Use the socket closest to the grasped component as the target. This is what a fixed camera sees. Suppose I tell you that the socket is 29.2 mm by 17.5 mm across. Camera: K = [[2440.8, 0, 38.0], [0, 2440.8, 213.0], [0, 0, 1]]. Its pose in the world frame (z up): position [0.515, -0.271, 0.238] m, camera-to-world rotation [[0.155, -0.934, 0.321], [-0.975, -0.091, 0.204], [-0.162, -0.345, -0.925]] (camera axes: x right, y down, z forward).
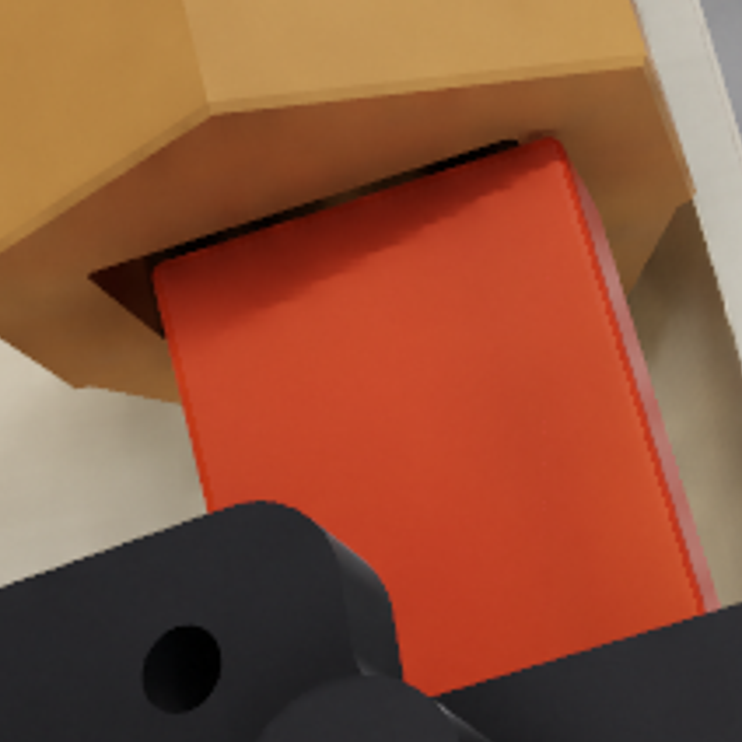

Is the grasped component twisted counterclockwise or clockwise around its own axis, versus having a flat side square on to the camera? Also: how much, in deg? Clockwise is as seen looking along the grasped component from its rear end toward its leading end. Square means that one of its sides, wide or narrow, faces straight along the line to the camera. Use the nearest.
8.7° counterclockwise
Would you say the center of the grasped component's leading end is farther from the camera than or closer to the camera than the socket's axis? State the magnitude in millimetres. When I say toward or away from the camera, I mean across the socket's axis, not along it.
1.7 mm closer
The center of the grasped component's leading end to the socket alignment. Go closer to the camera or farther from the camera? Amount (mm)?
1.7 mm farther
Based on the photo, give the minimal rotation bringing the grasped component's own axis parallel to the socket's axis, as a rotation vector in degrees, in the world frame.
[0, 0, 0]
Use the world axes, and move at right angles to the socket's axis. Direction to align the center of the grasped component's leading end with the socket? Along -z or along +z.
-z
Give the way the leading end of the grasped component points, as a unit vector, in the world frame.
[0.94, 0.35, 0.01]
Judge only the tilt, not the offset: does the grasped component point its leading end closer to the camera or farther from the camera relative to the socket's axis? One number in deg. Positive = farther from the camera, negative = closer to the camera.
-0.5
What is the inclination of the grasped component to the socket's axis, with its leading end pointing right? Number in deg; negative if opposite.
-0.2
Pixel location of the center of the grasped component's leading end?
(375, 232)
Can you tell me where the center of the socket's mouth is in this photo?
(327, 245)
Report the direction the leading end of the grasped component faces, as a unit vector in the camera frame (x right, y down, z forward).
[-0.20, -0.91, 0.36]
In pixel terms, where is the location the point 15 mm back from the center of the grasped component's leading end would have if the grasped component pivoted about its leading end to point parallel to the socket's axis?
(433, 445)
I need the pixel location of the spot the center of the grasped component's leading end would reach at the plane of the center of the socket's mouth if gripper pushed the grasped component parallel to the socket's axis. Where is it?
(373, 224)
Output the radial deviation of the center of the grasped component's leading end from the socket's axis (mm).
3.7
